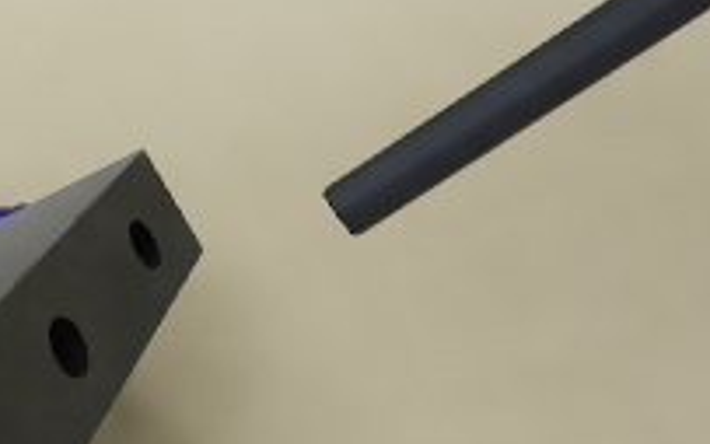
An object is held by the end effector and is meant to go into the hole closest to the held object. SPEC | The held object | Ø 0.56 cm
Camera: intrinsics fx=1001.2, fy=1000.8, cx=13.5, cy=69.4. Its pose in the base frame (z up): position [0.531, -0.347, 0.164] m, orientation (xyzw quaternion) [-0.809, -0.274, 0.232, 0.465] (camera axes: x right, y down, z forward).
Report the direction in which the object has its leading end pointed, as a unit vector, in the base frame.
[-0.60, -0.58, -0.56]

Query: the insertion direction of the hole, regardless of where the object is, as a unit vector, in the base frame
[-0.76, -0.39, -0.52]

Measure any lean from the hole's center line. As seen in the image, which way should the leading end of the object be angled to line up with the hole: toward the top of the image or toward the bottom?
top

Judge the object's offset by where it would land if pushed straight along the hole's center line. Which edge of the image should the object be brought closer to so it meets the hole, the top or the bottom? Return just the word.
bottom

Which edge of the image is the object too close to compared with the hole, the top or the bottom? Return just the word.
top

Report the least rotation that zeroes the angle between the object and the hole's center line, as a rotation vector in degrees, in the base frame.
[5, 6, -12]

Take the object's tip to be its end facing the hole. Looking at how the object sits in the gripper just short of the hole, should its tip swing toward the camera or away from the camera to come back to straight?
Its tip should swing 10° away from the camera.

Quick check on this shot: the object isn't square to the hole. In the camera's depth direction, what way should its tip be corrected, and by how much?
Away from the camera, 10°

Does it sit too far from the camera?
Yes.

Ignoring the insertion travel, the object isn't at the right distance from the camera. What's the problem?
It's too far from the camera.

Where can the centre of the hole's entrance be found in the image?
[69, 347]

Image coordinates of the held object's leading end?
[338, 214]

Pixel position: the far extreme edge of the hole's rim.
[84, 340]

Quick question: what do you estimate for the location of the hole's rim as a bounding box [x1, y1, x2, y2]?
[49, 316, 88, 378]

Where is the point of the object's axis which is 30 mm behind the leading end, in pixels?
[620, 29]

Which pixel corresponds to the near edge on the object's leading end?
[334, 214]

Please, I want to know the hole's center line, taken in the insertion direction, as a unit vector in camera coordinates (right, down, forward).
[-0.76, 0.45, 0.47]

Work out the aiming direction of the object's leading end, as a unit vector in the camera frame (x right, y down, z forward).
[-0.76, 0.59, 0.27]

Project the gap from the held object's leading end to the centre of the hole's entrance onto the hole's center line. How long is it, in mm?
32.6 mm

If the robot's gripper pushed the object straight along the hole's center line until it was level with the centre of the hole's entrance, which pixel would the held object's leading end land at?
[76, 323]
